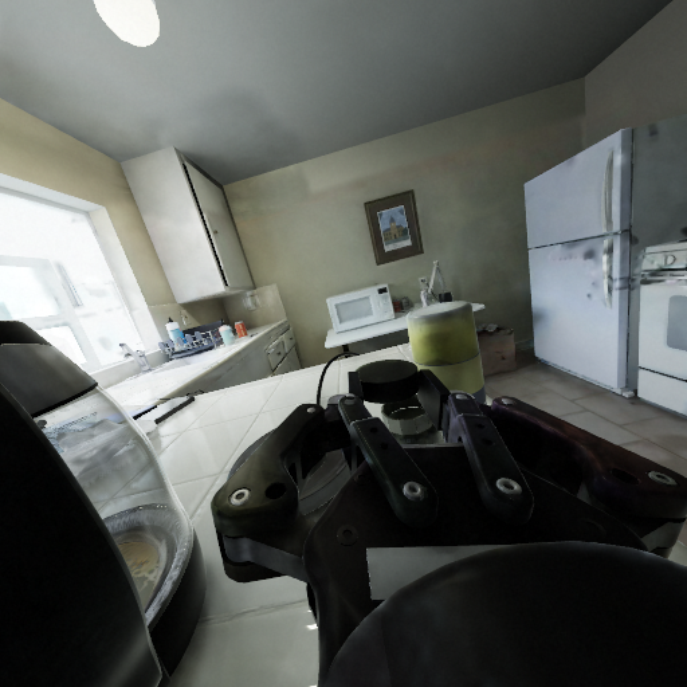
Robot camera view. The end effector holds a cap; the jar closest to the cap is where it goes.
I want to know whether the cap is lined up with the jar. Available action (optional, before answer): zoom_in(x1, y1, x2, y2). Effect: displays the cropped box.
zoom_in(320, 300, 470, 450)
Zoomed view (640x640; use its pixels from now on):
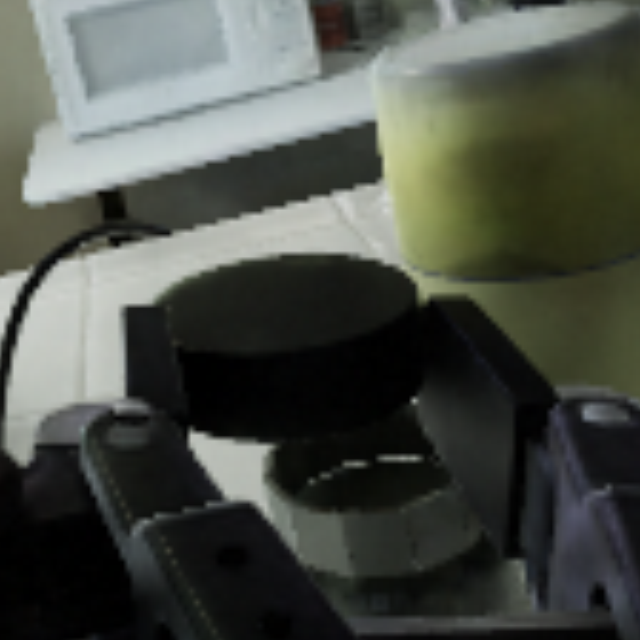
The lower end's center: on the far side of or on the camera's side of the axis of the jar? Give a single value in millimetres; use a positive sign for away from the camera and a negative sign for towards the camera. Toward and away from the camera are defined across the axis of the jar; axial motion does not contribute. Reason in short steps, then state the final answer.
Lower end at (288, 379), jar at (371, 452)
Gap along the axis ≈ 20.1 mm
Pushed straight on, it lands at (313, 487)
Its miss has a component of 24.3 px towards the camera
Scale that way ≈ 3.06 px/mm
Offset = 24.3 / 3.06 = 7.9 mm
=> -7.9
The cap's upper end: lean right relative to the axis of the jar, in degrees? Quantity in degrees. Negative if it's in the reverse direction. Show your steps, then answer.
Lower end at (288, 379)
10 mm back along its center line: (280, 322)
If it were straight, that would be at (275, 323)
The difference has a component of 5.3 px right
At about 6.21 px/mm, that's 5.3 / 6.21 = 0.9 mm
Its upper end leans asin(0.9 / 10) = 5° that way, so its lower end points left
=> 5
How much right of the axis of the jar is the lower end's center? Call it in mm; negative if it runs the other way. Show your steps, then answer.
Lower end at (288, 379), jar at (371, 452)
Gap along the axis ≈ 20.1 mm
Pushed straight on, it lands at (313, 487)
Its miss has a component of 64.0 px left
Scale that way ≈ 5.91 px/mm
Offset = 64.0 / 5.91 = 10.8 mm
=> -10.8
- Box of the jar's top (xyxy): [262, 399, 483, 516]
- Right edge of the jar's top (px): (483, 432)
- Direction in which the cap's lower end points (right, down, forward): [0.17, 0.96, 0.24]
